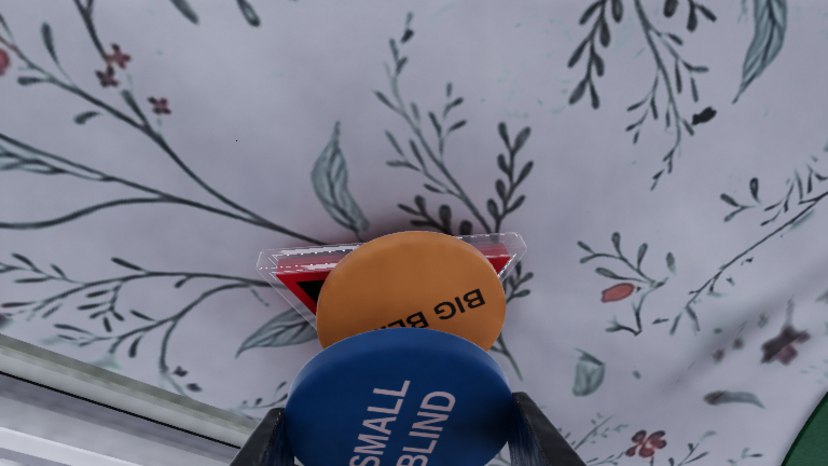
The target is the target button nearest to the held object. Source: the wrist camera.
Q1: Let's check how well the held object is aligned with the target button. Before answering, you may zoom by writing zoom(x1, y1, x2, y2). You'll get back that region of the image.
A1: zoom(230, 26, 670, 466)
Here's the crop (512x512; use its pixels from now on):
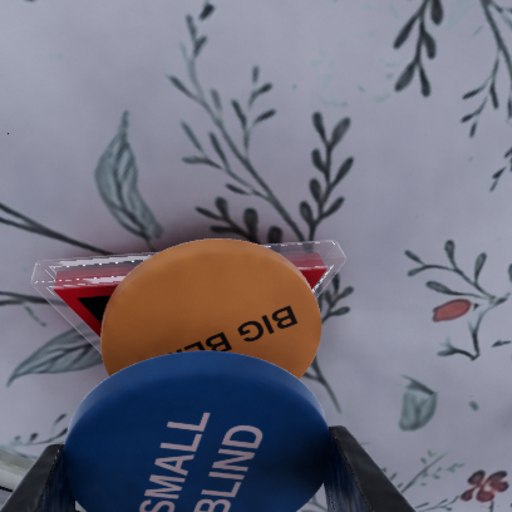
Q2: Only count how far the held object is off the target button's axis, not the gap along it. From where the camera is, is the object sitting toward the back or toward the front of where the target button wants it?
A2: back
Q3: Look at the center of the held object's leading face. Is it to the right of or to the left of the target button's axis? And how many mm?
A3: Left, 6.1 mm
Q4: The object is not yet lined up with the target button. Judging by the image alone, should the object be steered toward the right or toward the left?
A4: Toward the right
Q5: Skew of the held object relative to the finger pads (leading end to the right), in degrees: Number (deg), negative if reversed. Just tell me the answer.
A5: 0
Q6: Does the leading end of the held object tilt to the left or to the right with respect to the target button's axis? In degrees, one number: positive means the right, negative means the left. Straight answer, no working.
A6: +4
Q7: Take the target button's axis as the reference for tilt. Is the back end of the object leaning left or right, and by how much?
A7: Left, 4°
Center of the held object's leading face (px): x=198, y=443
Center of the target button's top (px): x=213, y=345
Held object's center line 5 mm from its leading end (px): x=199, y=467
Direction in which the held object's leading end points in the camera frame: [-0.06, -0.53, 0.84]
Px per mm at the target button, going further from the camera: 3.4
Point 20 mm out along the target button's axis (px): x=227, y=418
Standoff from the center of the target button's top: 21.4 mm
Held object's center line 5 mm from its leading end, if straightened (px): x=201, y=466
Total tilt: 4 degrees
